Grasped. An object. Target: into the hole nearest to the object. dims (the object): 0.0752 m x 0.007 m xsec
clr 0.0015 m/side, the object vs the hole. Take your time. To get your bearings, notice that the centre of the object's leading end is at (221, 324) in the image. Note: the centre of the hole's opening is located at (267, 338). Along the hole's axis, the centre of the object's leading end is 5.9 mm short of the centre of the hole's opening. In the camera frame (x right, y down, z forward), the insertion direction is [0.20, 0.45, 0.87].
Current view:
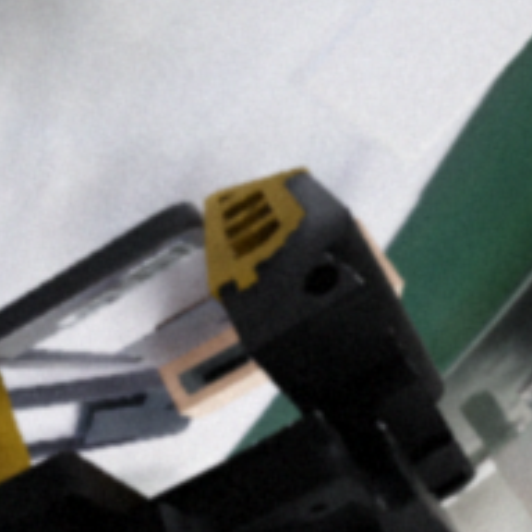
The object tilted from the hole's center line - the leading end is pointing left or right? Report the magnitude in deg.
2.7° right
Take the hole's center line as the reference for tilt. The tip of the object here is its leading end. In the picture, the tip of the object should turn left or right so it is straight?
left
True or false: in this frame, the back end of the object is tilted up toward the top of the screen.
False
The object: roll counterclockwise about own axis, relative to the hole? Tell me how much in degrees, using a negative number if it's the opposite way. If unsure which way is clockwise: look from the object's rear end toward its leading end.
-0.8
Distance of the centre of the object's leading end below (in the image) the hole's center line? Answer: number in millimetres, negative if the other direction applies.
-6
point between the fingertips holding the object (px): (95, 293)
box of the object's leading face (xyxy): [155, 280, 288, 366]
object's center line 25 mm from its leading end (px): (207, 322)
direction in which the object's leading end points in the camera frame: [0.25, 0.33, 0.91]
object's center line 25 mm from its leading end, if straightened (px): (209, 314)
